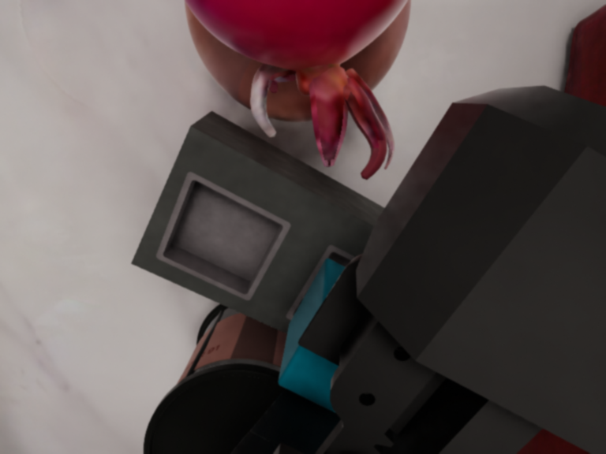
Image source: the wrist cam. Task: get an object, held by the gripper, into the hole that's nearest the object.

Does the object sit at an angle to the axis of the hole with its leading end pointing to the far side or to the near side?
far side
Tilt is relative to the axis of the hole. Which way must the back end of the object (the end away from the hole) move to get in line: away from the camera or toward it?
Away from the camera
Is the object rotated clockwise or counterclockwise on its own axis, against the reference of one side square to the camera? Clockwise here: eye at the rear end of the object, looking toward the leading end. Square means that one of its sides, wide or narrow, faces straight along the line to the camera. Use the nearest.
clockwise
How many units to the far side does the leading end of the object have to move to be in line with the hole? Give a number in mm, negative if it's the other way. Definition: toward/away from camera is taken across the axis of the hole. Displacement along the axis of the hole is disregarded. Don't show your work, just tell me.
2.5
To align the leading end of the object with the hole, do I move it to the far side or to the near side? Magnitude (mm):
far side, 2.5 mm
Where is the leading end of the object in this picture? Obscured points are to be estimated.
(346, 312)
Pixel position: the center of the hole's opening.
(349, 303)
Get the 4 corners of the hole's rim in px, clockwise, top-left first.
(333, 251), (413, 292), (363, 349), (288, 314)
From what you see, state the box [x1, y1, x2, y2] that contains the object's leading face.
[284, 256, 411, 362]
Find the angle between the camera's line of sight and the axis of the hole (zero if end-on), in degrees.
38°
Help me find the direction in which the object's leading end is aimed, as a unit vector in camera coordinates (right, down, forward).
[0.09, -0.36, 0.93]
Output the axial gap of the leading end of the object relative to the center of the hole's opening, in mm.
9.1 mm
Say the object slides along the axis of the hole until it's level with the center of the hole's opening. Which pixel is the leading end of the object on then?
(344, 300)
